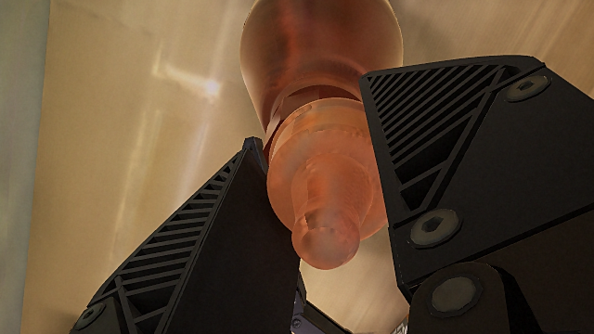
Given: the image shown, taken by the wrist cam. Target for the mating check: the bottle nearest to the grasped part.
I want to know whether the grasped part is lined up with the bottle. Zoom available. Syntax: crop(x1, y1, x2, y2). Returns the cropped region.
crop(180, 34, 480, 334)
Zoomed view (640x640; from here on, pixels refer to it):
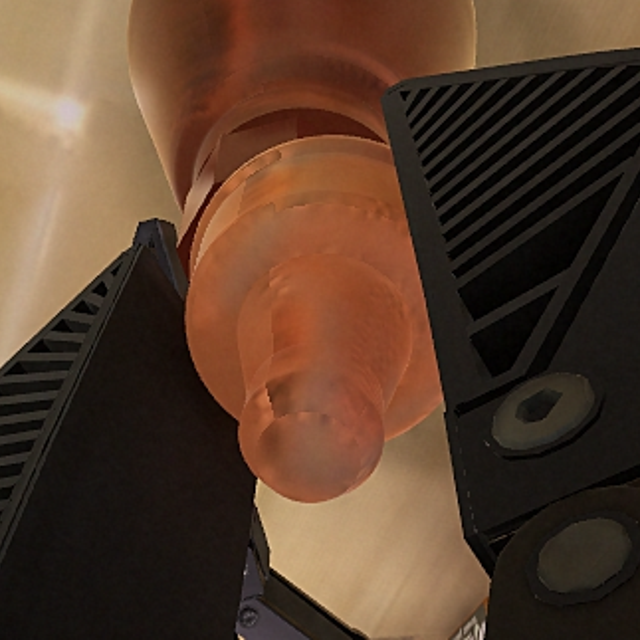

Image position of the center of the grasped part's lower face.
[333, 271]

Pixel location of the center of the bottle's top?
[283, 260]

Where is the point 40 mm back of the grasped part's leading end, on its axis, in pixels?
[314, 449]

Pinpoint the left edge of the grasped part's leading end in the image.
[193, 270]

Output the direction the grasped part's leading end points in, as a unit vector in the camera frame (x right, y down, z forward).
[0.11, -0.37, 0.92]

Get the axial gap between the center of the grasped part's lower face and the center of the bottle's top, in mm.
2.8 mm

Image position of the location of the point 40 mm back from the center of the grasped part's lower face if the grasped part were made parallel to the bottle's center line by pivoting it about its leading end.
[345, 509]

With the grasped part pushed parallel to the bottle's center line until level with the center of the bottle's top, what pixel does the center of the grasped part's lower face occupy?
[332, 259]

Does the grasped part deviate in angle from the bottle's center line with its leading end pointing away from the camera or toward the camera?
Away

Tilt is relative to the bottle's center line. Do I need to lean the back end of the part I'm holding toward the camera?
No.

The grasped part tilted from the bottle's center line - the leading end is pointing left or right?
Right

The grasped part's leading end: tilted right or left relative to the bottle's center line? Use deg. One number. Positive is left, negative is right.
-4

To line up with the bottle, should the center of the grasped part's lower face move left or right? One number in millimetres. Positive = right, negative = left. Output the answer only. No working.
-5.7

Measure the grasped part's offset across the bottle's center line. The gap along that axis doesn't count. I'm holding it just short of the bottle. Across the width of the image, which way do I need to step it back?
To the left.
